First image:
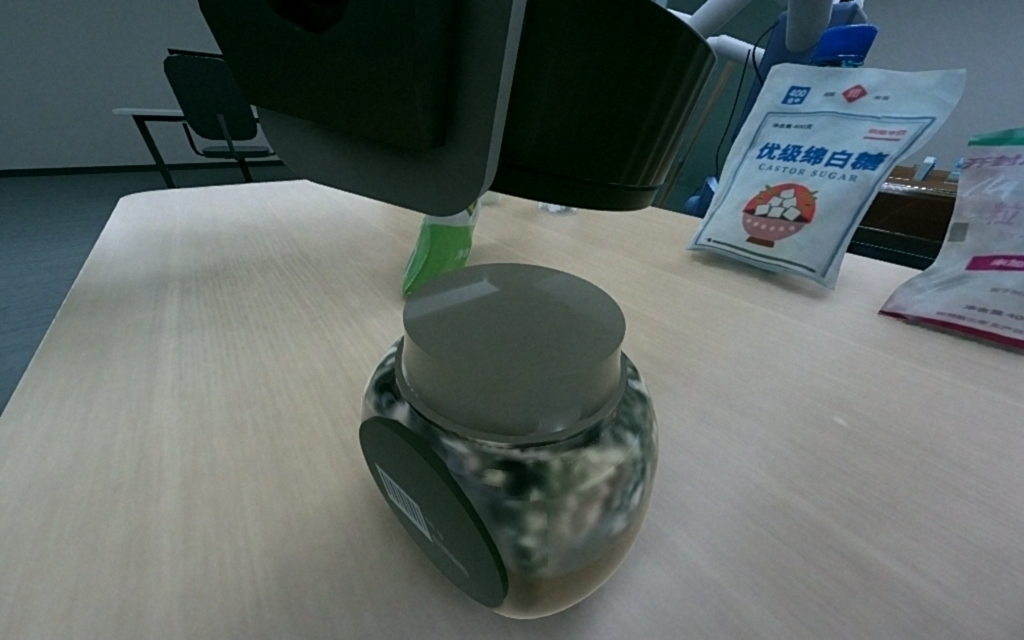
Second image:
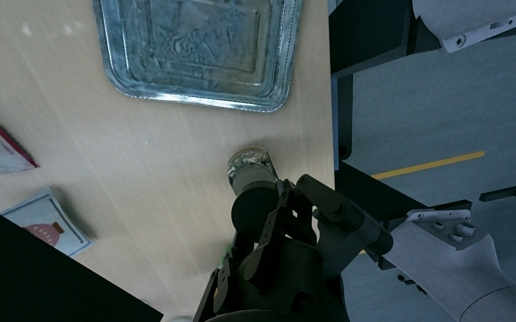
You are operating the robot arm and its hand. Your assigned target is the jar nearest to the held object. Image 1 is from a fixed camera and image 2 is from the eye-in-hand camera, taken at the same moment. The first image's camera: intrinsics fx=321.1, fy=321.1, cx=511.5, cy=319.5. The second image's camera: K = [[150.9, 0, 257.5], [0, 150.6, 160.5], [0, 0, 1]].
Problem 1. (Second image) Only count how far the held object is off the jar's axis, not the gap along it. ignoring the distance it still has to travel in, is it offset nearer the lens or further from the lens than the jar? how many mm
further from the lens, 3 mm
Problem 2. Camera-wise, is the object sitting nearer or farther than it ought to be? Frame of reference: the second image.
farther
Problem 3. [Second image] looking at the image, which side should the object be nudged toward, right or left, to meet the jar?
left
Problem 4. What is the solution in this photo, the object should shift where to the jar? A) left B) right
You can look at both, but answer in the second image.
A
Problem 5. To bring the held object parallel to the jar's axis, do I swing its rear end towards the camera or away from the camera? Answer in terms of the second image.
away
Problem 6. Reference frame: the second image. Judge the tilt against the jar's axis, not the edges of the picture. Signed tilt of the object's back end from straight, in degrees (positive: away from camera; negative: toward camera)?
-9°
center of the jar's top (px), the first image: (515, 305)
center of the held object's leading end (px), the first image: (491, 148)
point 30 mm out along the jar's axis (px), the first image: (522, 179)
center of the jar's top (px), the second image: (255, 189)
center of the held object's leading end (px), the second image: (262, 207)
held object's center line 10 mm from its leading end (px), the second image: (262, 211)
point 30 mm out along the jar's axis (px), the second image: (256, 203)
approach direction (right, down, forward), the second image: [-0.09, -0.32, 0.94]
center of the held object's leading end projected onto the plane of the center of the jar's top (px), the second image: (259, 191)
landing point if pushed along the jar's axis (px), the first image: (489, 306)
